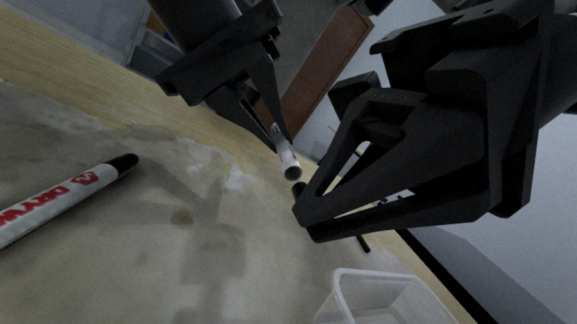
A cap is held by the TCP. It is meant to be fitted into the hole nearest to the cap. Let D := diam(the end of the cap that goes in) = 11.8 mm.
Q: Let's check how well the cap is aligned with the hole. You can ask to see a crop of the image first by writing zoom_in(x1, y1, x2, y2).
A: zoom_in(250, 140, 350, 240)
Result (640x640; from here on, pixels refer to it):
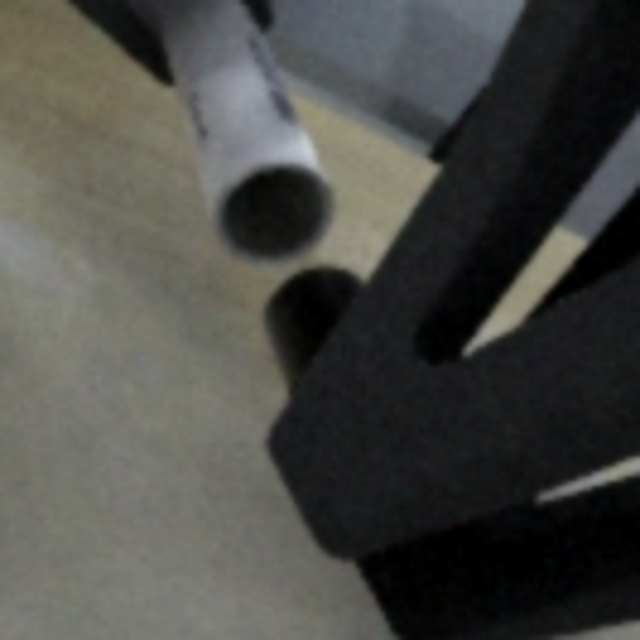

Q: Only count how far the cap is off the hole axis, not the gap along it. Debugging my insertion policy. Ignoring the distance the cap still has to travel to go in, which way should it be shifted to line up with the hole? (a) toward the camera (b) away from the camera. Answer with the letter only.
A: a

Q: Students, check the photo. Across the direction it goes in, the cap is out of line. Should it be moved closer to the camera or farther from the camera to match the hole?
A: Closer

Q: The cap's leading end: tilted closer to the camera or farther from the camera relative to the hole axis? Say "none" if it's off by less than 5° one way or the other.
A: none
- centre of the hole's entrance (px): (274, 215)
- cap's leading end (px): (316, 311)
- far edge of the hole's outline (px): (289, 256)
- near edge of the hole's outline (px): (259, 172)
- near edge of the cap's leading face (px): (300, 267)
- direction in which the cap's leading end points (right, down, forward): [-0.22, -0.44, 0.87]
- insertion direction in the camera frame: [-0.17, -0.47, 0.86]
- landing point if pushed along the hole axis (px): (285, 226)
